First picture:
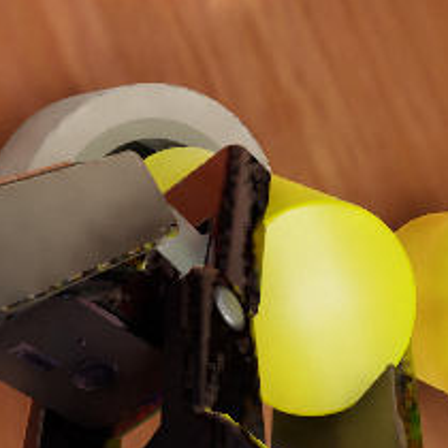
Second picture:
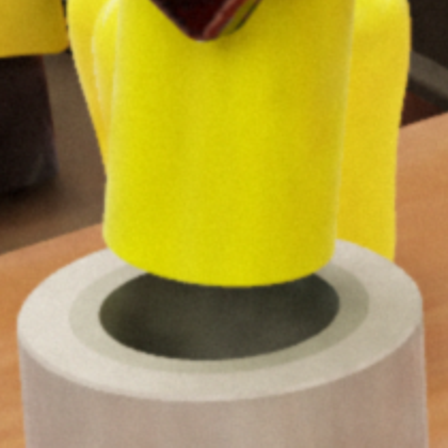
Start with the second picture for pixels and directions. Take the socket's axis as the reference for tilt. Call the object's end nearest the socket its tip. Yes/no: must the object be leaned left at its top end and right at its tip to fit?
yes

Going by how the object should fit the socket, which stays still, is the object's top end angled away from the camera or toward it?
The top end is angled 2 degrees away from the camera.

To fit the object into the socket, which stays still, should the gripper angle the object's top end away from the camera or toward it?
Angle the top end 2 degrees toward the camera.

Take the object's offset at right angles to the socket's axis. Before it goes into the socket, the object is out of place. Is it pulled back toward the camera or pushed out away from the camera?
Pushed out

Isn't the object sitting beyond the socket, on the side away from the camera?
Yes
